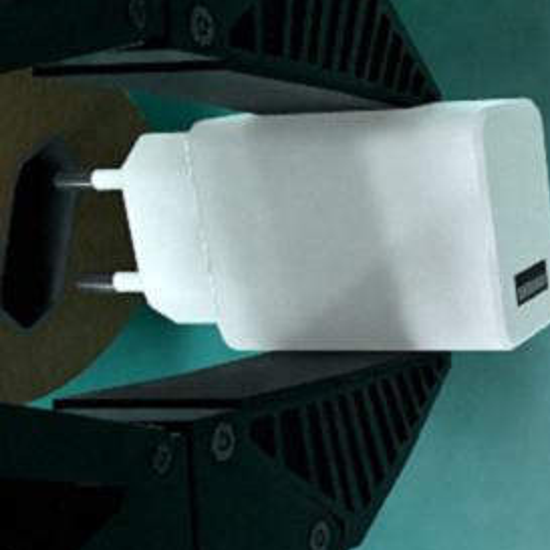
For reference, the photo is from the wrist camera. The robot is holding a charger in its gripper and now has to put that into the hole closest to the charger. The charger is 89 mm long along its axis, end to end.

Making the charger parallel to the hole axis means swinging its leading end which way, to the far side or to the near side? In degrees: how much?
near side, 5 degrees
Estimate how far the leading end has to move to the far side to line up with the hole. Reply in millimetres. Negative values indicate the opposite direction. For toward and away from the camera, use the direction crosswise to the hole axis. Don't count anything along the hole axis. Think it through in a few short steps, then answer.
Leading end at [67, 232], hole at [40, 236]
Gap along the axis ≈ 5.4 mm
Pushed straight in, it lands at [41, 225]
Its miss has a component of 1.9 px to the near side
Scale that way ≈ 4.18 px/mm
Offset = 1.9 / 4.18 = 0.5 mm
Answer: 0.5
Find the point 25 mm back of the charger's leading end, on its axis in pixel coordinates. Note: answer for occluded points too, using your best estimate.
[187, 229]
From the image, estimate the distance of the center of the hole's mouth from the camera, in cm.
25.4 cm
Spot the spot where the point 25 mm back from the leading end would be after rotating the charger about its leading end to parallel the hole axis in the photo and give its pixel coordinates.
[189, 263]
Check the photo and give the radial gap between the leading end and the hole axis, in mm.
2.0 mm
